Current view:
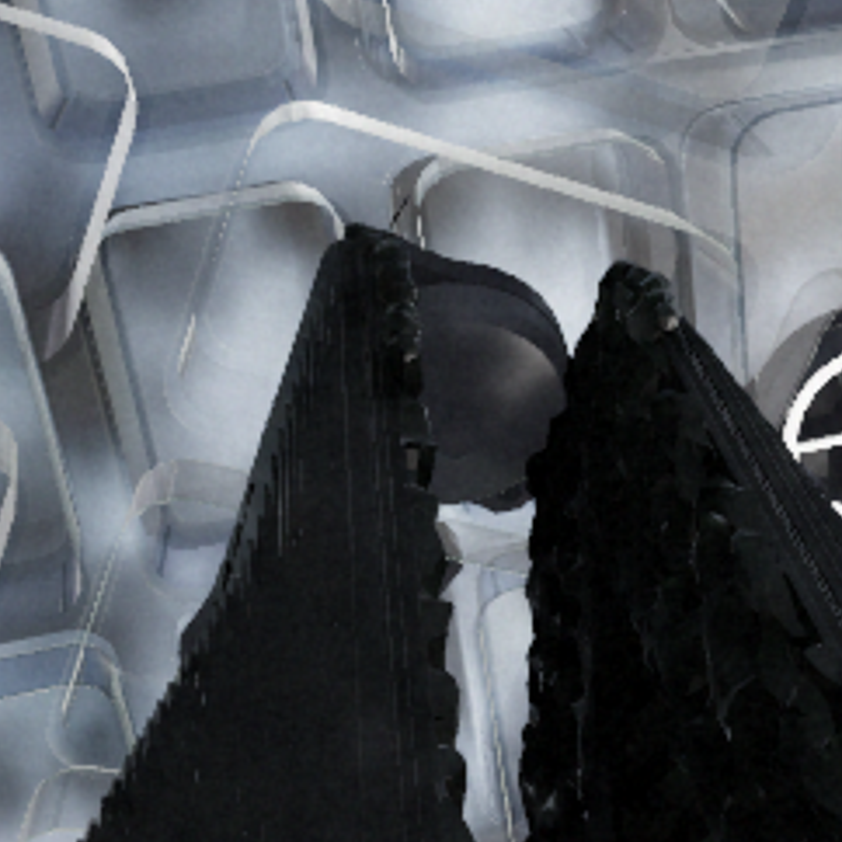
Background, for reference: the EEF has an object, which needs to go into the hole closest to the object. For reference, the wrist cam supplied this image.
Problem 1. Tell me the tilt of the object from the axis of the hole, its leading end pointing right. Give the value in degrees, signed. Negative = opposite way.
5

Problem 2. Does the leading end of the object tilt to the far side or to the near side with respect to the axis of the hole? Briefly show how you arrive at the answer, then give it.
If it were straight, the object would be seen about 28° from end-on
It's seen about 37° from end-on
Its back end leans 37 - 28 = 9° to the far side, so its leading end points to the near side
=> Near side

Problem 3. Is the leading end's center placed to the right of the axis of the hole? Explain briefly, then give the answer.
Leading end at (441, 368), hole at (468, 335)
Gap along the axis ≈ 4.5 mm
Pushed straight in, it lands at (432, 342)
Its miss has a component of 36.6 px left
Scale that way ≈ 12.76 px/mm
Offset = 36.6 / 12.76 = 2.9 mm
=> No
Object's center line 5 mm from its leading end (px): (449, 409)
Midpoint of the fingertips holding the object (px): (476, 307)
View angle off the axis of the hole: 27°
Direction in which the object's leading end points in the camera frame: [-0.14, -0.49, 0.86]
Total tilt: 10°
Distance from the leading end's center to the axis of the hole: 2.9 mm
